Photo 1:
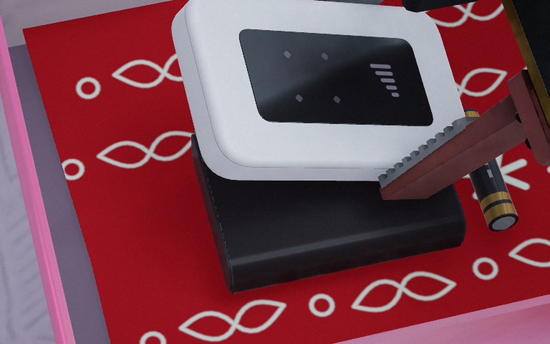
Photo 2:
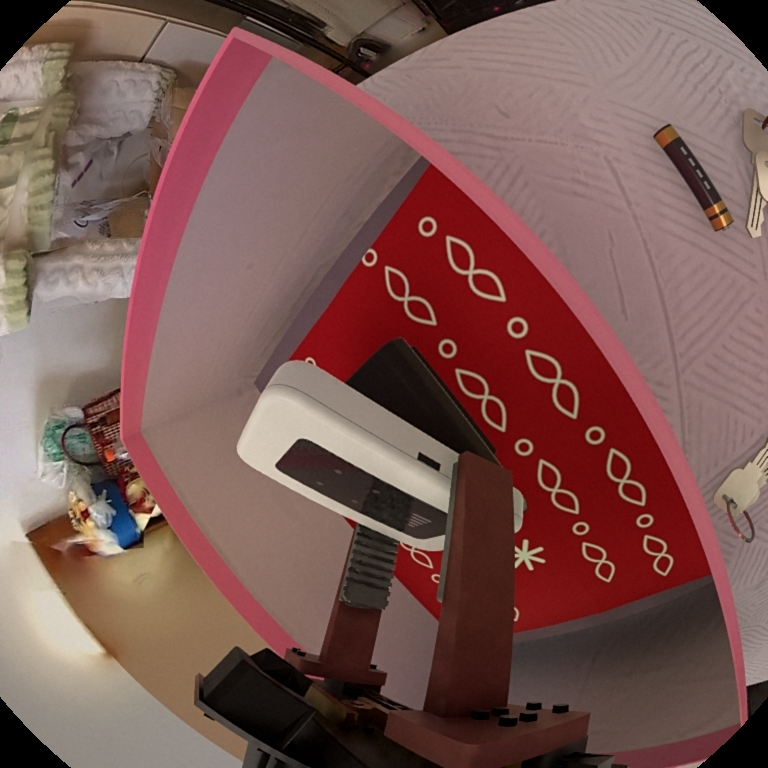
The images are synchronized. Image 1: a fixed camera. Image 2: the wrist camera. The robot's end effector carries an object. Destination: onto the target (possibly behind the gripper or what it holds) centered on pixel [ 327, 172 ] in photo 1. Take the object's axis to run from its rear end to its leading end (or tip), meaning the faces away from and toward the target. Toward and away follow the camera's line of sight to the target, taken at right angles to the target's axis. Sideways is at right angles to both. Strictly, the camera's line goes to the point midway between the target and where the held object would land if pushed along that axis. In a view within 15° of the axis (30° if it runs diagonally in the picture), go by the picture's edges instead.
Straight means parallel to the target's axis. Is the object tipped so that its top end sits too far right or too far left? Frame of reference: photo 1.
right

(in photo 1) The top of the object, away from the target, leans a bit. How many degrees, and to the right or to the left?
28° to the right

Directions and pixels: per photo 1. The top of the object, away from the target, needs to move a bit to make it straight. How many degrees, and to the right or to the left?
28° to the left

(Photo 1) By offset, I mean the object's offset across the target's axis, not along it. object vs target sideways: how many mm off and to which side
6.2 mm, left

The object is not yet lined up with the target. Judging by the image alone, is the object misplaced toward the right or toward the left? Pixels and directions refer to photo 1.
Toward the left

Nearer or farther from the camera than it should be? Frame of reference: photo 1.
farther

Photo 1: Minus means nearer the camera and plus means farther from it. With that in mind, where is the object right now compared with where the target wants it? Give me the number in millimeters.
+10.2 mm

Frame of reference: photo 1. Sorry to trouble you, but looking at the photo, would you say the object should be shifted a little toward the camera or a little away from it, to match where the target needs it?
toward

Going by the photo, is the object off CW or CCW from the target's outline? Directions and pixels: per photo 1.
It's off 2° CCW.

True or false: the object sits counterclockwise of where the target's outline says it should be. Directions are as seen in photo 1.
True.
